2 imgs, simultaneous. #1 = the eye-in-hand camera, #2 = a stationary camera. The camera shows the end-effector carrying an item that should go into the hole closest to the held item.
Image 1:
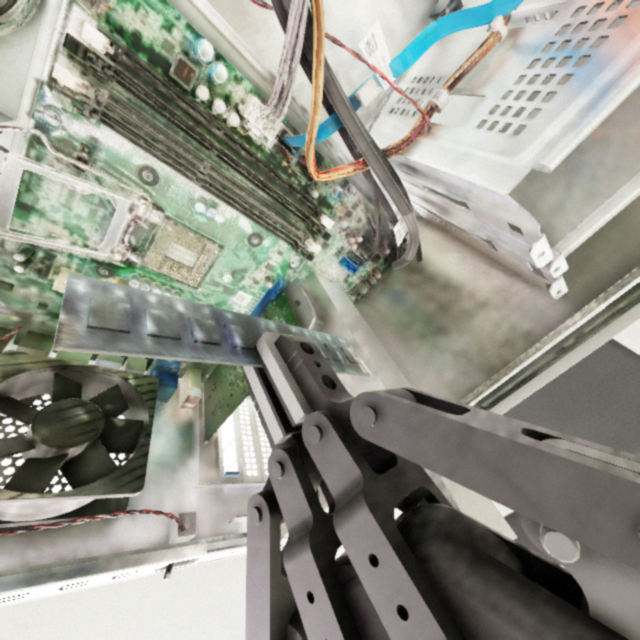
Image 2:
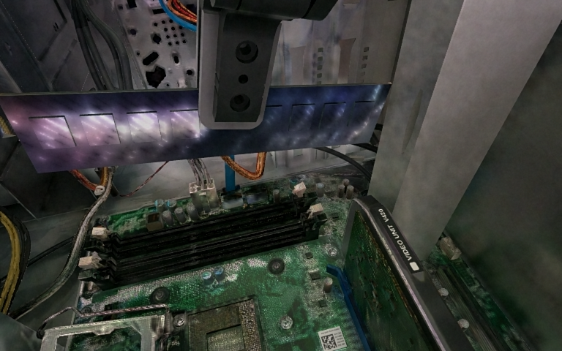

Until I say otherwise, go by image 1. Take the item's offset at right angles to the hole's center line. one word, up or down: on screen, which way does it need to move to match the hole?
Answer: down

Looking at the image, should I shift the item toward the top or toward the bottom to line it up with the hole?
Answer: Shift it toward the bottom of the image.

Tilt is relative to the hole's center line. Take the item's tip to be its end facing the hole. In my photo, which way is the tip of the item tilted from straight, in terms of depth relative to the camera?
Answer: Away from the camera

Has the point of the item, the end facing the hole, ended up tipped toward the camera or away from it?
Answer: Away from it

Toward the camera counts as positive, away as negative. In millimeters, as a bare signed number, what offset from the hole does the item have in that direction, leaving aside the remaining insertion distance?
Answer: 5.2

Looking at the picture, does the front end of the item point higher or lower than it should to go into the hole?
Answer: higher
